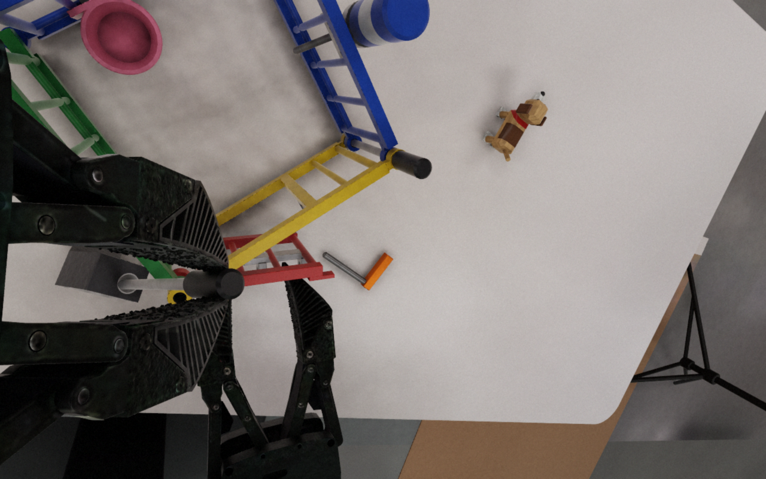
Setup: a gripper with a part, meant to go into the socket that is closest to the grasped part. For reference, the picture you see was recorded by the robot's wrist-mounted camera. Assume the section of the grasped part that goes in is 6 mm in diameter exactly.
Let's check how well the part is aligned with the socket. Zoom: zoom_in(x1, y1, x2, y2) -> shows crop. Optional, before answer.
zoom_in(60, 220, 160, 320)
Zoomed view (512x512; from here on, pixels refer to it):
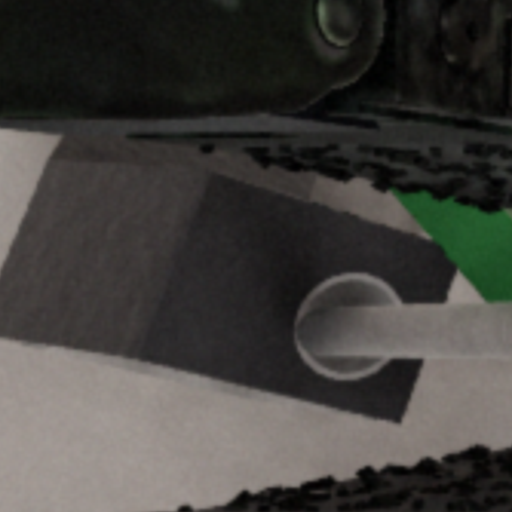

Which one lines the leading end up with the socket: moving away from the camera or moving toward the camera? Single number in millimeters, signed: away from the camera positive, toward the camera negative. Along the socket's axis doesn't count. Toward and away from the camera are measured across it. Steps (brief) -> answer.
Leading end at (310, 331), socket at (350, 326)
Gap along the axis ≈ 0.9 mm
Pushed straight in, it lands at (306, 331)
Its miss has a component of 42.3 px toward the camera
Scale that way ≈ 8.16 px/mm
Offset = 42.3 / 8.16 = 5.2 mm
Answer: 5.2

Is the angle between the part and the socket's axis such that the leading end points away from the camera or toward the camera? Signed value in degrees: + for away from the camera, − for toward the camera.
10

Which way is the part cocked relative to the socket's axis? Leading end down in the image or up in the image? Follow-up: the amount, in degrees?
down, 3 degrees

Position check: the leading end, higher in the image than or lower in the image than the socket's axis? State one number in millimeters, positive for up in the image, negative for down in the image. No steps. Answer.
-1.3

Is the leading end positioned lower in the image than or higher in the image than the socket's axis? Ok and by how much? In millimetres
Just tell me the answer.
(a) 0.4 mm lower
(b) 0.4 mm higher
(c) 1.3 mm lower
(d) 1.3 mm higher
c

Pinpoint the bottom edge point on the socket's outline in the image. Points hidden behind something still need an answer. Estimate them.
(340, 373)

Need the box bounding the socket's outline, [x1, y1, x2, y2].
[301, 280, 398, 372]

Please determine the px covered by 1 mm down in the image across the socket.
8.0

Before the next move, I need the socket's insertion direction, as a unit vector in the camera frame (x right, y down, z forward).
[-0.83, -0.01, 0.56]
